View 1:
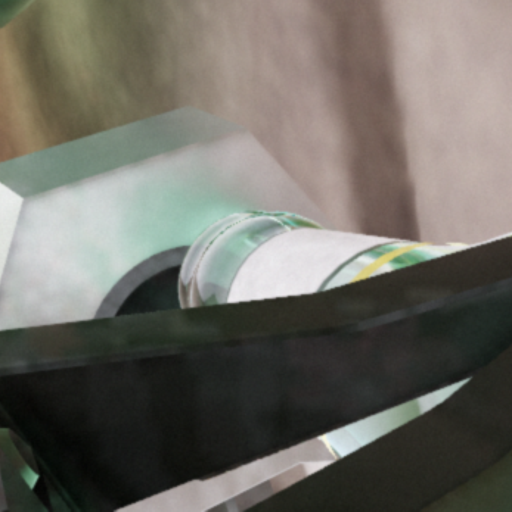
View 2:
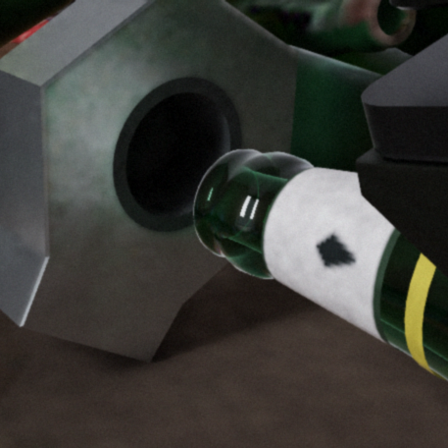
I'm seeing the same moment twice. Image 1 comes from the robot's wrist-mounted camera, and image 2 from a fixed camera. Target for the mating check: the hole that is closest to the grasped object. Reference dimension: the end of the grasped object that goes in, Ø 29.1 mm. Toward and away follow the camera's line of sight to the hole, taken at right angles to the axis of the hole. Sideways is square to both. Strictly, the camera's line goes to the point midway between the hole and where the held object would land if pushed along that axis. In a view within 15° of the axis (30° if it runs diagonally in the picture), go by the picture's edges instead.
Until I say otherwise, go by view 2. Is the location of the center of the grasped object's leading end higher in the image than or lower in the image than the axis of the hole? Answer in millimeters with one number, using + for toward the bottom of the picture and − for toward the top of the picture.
4.8
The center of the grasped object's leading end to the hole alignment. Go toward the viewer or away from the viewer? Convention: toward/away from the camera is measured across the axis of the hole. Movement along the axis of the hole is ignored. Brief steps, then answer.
View 2: leading end at (229, 200), hole at (180, 156)
View 1: leading end at (243, 279), hole at (184, 342)
Let g be the gap along the axis, d the offset away from view 2's camera, and s the offset downward in view 2
s ≈ 4.8 mm
In view 2 it looks 15.4 mm out along the axis: 0.64 g + 0.77 d - 0.01 s = 15.4
In view 1 it looks 1.4 mm out along the axis: 0.52 g - 0.39 d + 0.76 s = 1.4
Solving: g = 6.6 mm, d = 14.6 mm
Answer: Toward
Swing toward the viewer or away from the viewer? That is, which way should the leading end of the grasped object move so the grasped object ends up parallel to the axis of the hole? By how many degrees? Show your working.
If it were straight, the grasped object would be seen about 44° from end-on
It's seen about 48° from end-on
Its rear end leans 48 - 44 = 4° away from the viewer, so its leading end points toward the viewer
Answer: 4 degrees away
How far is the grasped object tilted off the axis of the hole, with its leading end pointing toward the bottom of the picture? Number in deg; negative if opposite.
4
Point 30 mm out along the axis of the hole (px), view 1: (260, 397)
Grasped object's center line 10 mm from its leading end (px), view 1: (266, 290)
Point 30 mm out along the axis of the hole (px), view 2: (264, 192)
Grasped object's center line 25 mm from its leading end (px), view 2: (309, 228)
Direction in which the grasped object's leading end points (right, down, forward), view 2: [-0.61, -0.28, 0.74]
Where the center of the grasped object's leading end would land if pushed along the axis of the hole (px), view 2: (213, 193)
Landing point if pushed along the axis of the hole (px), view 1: (227, 270)
